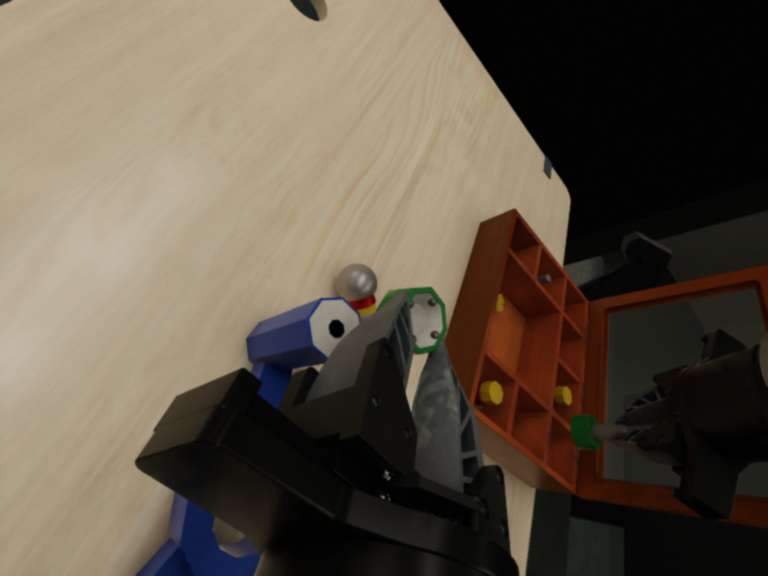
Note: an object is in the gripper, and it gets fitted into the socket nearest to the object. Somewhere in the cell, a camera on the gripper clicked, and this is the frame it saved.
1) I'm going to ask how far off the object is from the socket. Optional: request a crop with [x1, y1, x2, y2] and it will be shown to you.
[290, 290, 390, 390]
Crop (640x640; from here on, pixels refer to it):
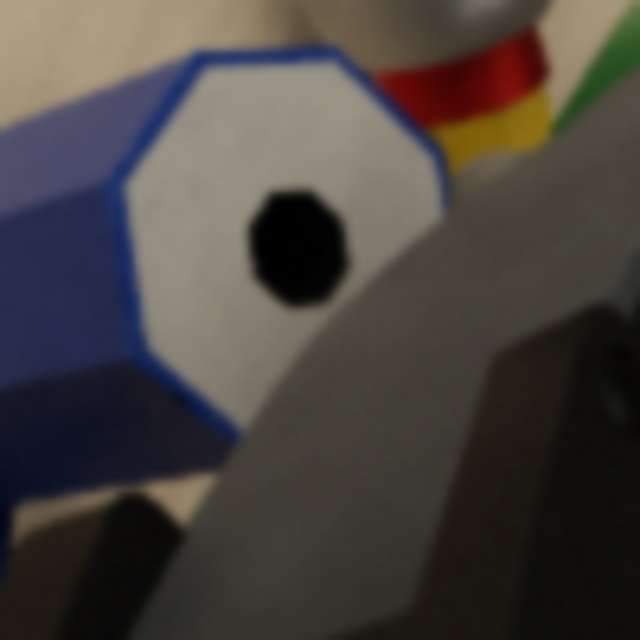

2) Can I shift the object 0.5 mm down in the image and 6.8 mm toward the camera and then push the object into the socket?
Not yet. Tilt the object's rear end 9° up in the image, pivoting on its leading end. Then make that move, and push it straight in.
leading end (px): (471, 196)
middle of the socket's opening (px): (299, 248)
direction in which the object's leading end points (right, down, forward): [-0.67, 0.07, 0.74]
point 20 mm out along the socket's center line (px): (436, 212)
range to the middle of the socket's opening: 22.1 cm
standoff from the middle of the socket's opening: 16.6 mm
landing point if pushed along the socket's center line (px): (358, 226)
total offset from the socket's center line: 6.8 mm
